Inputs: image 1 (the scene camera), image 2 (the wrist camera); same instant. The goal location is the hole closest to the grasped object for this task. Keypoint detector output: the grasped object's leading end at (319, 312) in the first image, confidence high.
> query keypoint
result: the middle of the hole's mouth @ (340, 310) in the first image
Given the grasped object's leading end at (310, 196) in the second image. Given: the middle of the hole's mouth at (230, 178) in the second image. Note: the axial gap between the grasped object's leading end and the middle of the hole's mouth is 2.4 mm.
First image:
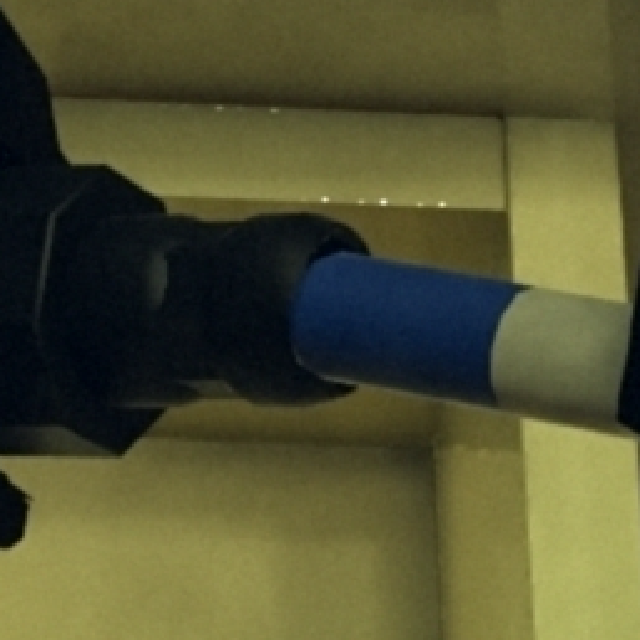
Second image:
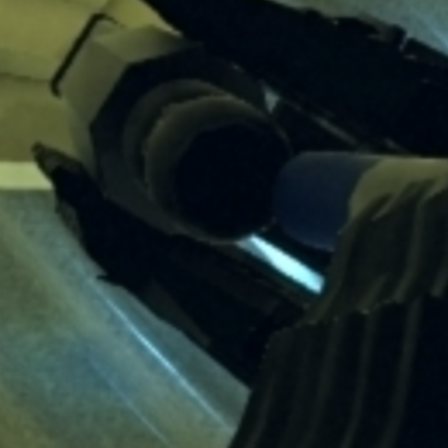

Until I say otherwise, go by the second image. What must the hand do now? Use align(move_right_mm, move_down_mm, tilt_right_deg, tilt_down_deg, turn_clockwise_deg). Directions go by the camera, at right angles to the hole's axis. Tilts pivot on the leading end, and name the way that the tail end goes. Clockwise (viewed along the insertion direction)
align(-7.0, -1.7, -6, 8, 0)
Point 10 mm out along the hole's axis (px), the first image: (464, 310)
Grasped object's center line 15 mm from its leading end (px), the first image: (501, 347)
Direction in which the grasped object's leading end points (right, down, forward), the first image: [-0.82, -0.17, 0.54]
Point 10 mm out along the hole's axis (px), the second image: (260, 202)
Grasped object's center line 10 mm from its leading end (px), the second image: (359, 205)
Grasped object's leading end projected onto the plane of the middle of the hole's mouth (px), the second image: (302, 191)
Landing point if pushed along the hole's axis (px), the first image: (289, 312)

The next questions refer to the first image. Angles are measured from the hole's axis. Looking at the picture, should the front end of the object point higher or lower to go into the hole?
lower

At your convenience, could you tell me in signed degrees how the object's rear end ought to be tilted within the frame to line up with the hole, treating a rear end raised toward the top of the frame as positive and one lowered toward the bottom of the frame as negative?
+9°
